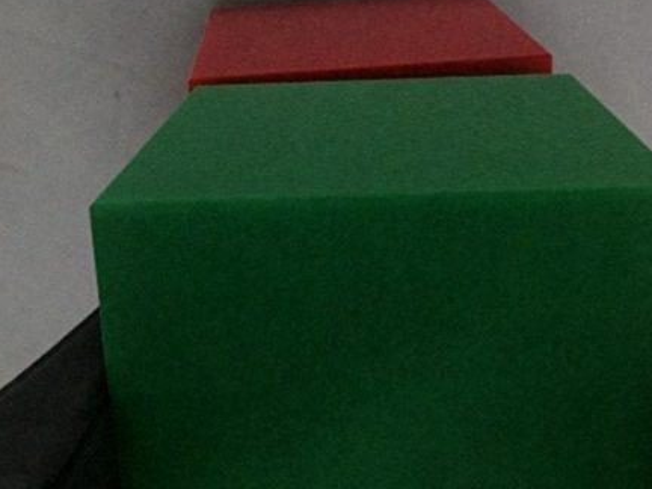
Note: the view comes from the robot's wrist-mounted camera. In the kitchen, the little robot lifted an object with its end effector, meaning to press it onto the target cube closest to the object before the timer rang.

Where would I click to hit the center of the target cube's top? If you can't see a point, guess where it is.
[380, 235]

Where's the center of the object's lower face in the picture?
[388, 256]

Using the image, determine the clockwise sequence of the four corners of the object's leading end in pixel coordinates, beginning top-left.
[194, 85], [572, 72], [567, 413], [221, 423]

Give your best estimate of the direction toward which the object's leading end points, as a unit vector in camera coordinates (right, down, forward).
[0.01, -0.24, 0.97]

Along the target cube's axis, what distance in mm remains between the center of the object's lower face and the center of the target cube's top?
5.7 mm

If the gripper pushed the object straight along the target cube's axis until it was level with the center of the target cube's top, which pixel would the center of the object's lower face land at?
[384, 238]

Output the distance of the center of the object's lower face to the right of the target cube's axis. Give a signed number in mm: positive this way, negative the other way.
0.4

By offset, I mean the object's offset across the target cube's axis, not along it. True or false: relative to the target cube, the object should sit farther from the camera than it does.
False

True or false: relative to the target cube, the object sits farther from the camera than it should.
True

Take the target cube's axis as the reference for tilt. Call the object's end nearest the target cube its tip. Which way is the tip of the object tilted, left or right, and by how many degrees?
Right, 4 degrees

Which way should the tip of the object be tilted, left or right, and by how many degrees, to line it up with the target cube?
Left, 4 degrees

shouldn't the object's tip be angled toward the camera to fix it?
yes

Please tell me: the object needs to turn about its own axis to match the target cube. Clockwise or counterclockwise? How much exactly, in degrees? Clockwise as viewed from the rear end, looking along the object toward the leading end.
Counterclockwise, 1°
